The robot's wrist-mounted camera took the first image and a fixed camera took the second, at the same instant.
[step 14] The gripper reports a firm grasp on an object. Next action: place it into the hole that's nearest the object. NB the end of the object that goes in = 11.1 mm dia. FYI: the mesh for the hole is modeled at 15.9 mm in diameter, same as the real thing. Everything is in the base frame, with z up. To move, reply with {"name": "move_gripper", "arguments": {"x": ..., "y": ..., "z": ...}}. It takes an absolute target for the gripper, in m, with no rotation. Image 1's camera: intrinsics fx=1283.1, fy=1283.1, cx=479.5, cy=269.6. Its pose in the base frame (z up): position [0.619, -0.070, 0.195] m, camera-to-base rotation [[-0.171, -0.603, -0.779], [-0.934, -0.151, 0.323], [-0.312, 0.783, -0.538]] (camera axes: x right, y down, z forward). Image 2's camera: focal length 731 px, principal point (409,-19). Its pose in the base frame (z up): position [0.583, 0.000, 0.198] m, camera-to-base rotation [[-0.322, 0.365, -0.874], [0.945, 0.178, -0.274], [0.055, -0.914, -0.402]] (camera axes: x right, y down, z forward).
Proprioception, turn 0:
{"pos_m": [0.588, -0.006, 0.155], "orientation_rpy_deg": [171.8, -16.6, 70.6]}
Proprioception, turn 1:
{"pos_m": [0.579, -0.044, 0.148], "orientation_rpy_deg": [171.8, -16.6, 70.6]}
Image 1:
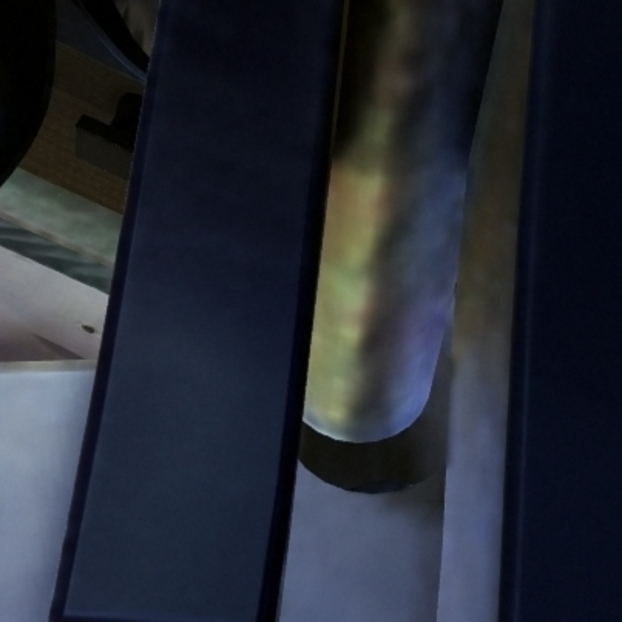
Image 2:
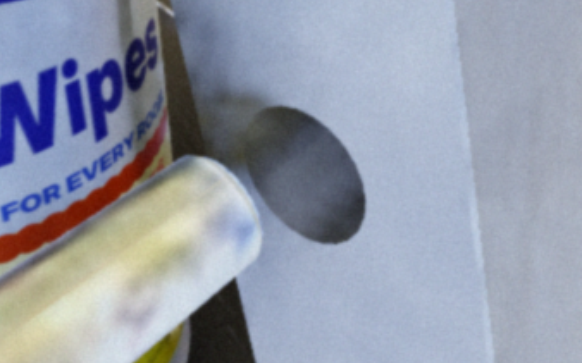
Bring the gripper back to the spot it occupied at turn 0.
{"name": "move_gripper", "arguments": {"x": 0.588, "y": -0.006, "z": 0.155}}

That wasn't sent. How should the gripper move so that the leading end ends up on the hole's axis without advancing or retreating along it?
{"name": "move_gripper", "arguments": {"x": 0.579, "y": -0.044, "z": 0.144}}
